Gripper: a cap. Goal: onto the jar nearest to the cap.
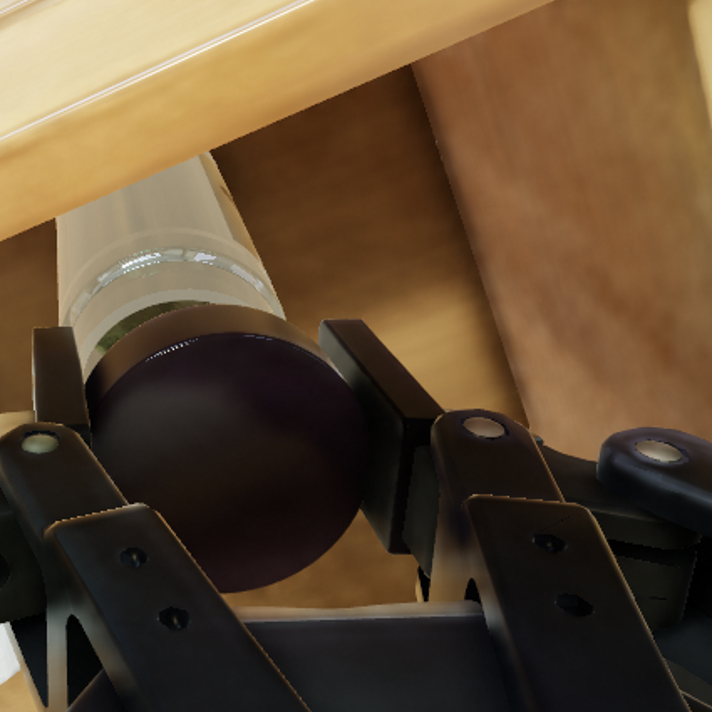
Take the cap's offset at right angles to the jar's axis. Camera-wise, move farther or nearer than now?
Nearer

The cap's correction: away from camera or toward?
Toward the camera.

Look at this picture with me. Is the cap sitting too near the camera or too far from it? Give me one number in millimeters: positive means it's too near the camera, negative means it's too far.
-1.6 mm

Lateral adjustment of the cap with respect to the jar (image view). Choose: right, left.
Left

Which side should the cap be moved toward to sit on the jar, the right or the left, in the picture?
left

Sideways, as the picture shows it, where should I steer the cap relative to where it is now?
Further left

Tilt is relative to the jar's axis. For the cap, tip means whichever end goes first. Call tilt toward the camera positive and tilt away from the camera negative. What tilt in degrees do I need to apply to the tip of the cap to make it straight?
+7°

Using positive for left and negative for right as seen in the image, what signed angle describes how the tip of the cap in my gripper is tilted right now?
4°
